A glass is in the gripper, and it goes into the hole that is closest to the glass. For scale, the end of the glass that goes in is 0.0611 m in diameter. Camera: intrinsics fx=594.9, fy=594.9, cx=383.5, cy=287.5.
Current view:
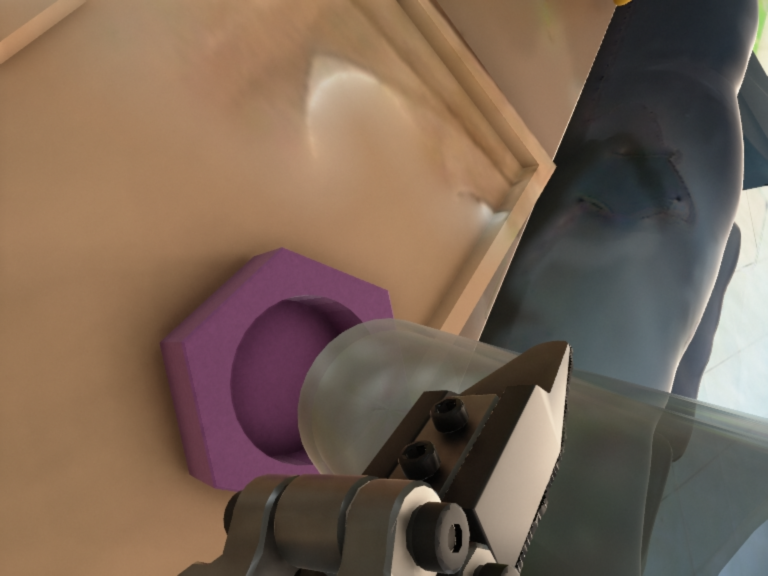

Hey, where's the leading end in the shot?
[382, 404]

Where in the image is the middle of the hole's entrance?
[311, 378]

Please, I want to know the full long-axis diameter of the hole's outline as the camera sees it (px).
171

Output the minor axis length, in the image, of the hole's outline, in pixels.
149

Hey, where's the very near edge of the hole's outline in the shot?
[231, 369]

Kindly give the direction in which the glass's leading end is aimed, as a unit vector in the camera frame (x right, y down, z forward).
[-0.40, -0.10, 0.91]

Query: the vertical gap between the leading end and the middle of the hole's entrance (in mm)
37.2

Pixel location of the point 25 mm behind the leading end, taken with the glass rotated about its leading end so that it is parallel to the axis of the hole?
[429, 411]

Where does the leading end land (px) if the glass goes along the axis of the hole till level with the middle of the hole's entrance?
[328, 397]

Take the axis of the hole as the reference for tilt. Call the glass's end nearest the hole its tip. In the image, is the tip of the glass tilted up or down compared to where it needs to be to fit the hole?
up

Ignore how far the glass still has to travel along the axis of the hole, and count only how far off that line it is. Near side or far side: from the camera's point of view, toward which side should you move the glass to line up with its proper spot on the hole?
Near side

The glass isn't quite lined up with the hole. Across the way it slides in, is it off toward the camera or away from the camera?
away

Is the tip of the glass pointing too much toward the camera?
No

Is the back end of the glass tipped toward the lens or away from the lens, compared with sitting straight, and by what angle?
Toward the lens, 9°
